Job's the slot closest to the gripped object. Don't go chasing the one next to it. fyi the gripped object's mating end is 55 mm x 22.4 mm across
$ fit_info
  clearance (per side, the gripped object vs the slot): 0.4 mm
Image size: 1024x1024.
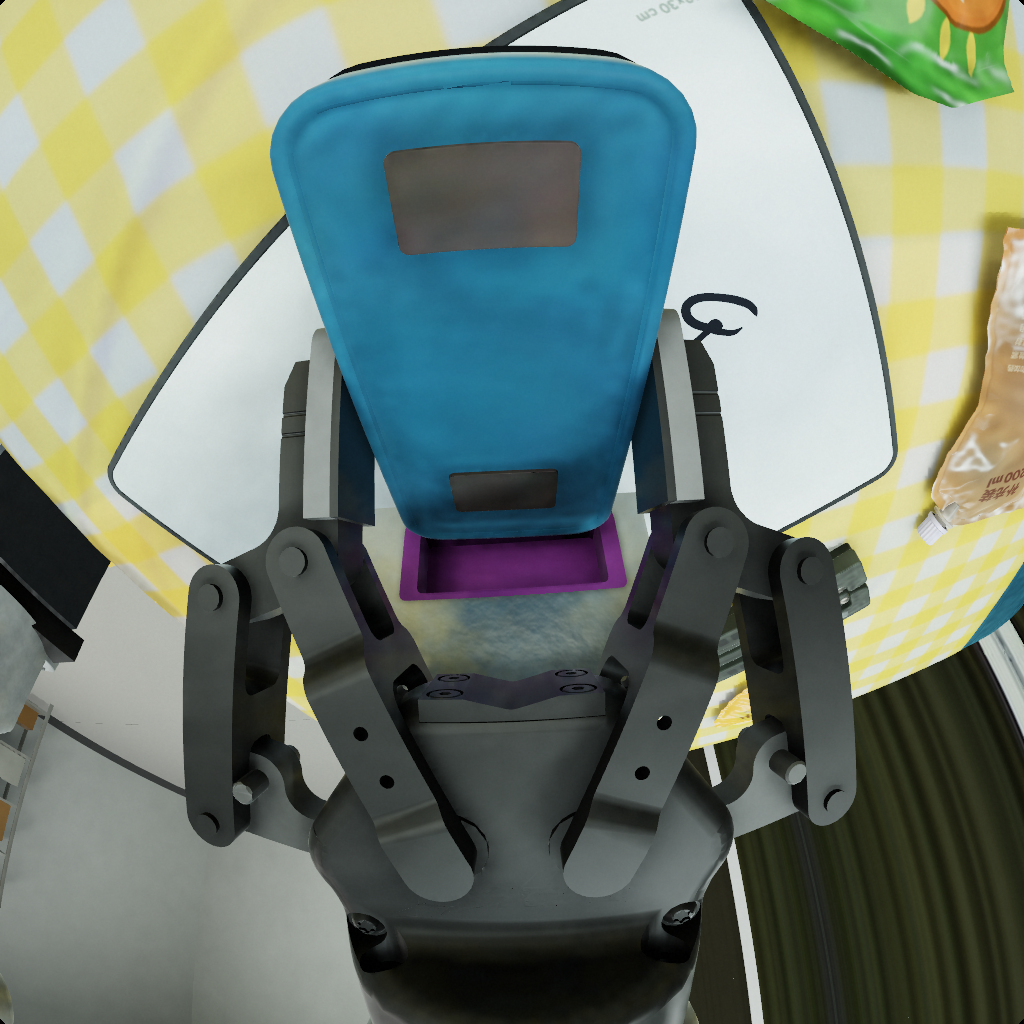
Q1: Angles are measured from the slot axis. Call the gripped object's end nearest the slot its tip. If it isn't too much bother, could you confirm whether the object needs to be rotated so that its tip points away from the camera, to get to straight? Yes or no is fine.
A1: No

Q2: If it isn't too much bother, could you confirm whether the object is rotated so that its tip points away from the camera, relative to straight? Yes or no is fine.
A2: Yes

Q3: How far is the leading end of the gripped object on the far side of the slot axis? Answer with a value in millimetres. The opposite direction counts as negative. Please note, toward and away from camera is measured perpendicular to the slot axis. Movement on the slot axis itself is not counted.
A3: +9.0

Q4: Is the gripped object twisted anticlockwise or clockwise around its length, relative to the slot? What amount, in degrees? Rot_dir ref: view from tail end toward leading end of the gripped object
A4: clockwise, 1 degree

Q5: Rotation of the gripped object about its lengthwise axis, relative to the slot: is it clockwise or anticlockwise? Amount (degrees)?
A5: clockwise, 1 degree

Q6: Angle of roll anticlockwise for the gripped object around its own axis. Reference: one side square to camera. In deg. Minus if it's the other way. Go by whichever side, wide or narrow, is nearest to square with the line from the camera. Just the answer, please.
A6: -2

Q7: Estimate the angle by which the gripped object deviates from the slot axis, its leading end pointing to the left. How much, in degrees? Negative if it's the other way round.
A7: +1
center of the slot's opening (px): (510, 553)
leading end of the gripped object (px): (506, 504)
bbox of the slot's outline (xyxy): [416, 515, 609, 593]
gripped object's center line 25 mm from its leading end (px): (503, 451)
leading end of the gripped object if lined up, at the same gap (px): (509, 531)
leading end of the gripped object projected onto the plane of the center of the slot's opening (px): (508, 528)
